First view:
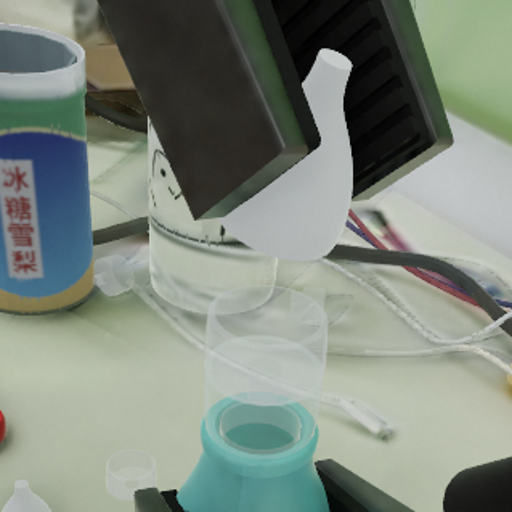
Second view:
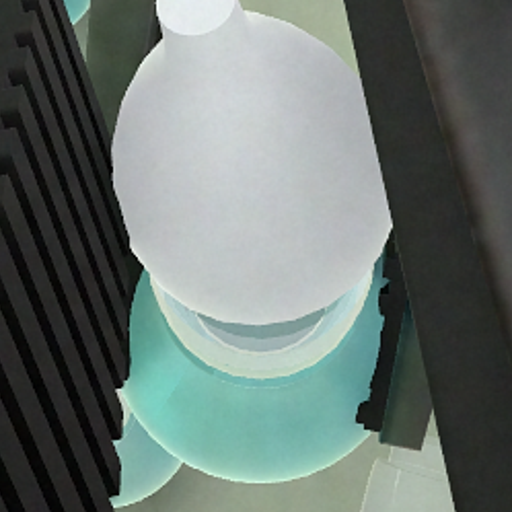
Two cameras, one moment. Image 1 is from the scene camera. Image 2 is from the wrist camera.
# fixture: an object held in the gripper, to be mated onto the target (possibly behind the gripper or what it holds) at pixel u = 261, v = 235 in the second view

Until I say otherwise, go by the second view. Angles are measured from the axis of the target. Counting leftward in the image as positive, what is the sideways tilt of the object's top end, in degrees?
8°
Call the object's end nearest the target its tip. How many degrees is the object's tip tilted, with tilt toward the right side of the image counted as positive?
8°
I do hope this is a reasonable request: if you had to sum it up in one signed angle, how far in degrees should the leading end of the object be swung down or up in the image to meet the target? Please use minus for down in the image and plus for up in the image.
+13°
